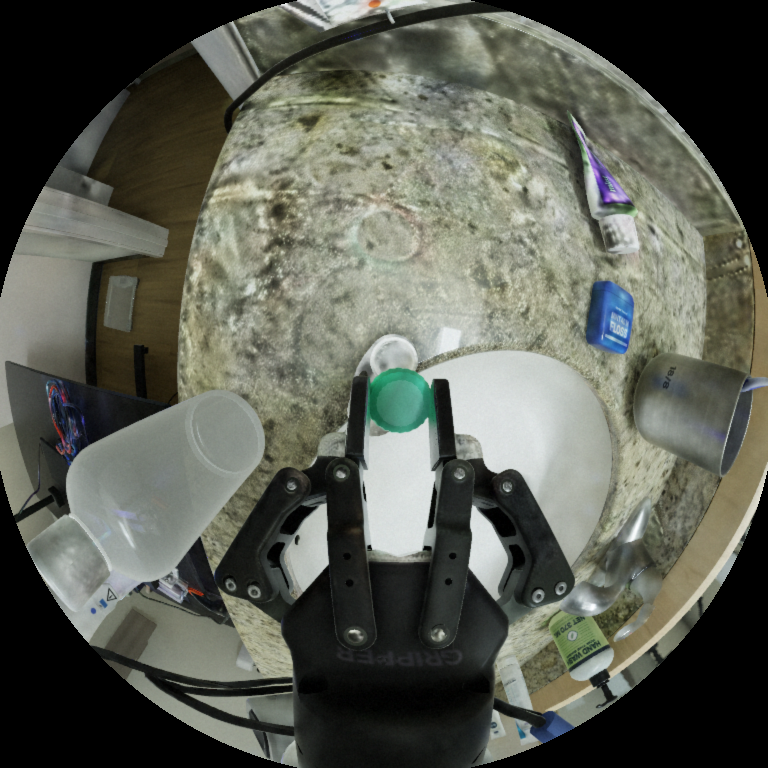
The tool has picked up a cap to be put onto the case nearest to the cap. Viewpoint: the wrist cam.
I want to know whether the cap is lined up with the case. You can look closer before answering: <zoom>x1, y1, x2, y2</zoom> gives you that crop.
<zoom>310, 320, 460, 470</zoom>
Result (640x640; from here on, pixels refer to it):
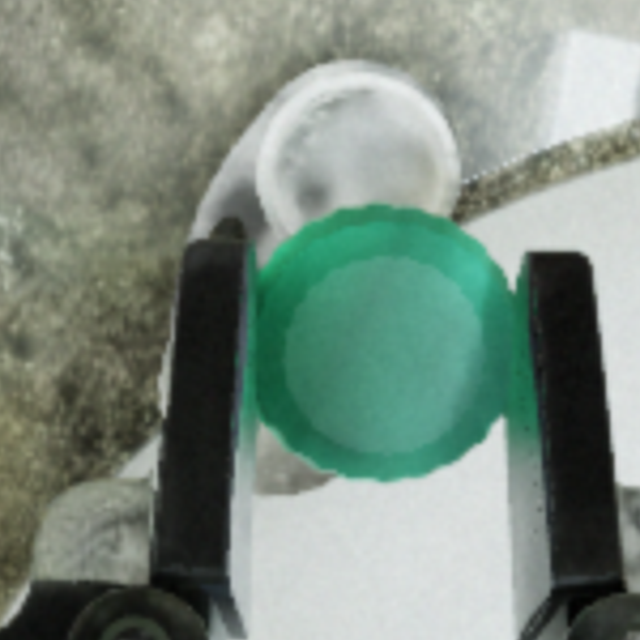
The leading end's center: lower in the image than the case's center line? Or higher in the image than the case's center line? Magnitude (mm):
Lower, 16.4 mm
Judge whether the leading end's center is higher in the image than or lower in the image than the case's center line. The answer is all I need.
Lower
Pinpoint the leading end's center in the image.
[379, 338]
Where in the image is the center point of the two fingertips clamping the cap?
[384, 287]
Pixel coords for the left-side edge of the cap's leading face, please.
[241, 338]
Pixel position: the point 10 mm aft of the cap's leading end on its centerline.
[384, 356]
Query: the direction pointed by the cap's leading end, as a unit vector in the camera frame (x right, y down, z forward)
[0.00, -0.14, 0.99]
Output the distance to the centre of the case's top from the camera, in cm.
15.3 cm
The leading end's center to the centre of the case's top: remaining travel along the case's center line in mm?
Unclear when looking along the axis: roughly 15 to 31 mm. A side view would settle it.
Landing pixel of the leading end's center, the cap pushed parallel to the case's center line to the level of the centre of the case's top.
[369, 295]
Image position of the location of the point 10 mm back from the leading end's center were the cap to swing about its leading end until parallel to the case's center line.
[385, 361]
